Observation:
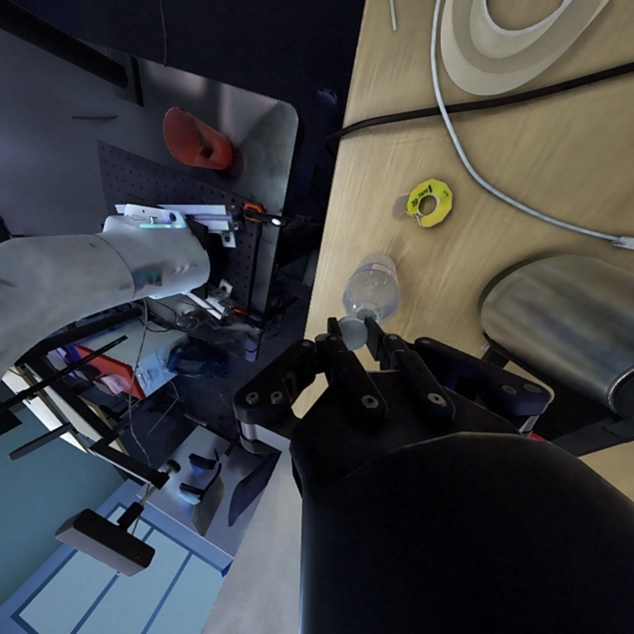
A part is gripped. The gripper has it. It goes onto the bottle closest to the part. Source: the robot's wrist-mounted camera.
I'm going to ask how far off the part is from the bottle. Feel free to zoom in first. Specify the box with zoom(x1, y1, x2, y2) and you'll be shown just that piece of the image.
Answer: zoom(300, 260, 400, 360)
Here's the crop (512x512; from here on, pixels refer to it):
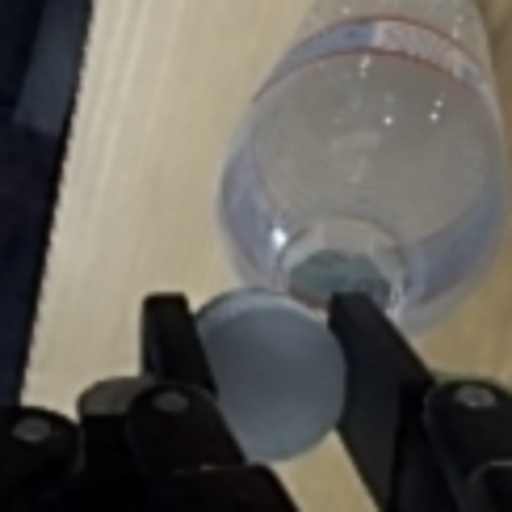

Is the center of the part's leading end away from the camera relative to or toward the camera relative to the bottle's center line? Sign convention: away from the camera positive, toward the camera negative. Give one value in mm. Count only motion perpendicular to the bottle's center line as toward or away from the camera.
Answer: 9

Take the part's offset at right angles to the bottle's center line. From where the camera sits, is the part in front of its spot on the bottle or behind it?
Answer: behind

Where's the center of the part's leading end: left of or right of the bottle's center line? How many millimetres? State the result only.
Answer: left, 11 mm

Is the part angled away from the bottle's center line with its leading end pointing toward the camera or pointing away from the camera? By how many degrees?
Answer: away, 19 degrees

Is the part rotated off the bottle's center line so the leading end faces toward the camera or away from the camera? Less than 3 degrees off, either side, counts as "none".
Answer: away

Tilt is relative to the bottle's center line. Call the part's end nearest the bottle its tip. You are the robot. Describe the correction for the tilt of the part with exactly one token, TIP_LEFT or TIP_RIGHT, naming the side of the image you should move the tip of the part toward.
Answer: TIP_RIGHT

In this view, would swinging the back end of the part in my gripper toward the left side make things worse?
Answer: No

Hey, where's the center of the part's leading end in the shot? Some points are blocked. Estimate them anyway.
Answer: (252, 366)

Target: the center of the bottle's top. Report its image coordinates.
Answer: (336, 299)

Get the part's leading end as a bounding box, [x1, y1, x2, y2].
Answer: [171, 286, 334, 444]

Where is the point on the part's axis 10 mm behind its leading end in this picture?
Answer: (264, 383)

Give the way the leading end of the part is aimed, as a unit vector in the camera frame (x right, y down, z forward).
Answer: [-0.03, -0.21, 0.98]

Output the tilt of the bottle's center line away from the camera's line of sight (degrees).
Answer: 27 degrees

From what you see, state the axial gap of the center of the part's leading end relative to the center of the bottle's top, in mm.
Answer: 16 mm

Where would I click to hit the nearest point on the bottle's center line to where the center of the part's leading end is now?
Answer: (327, 340)

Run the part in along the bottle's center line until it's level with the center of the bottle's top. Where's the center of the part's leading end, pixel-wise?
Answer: (266, 325)
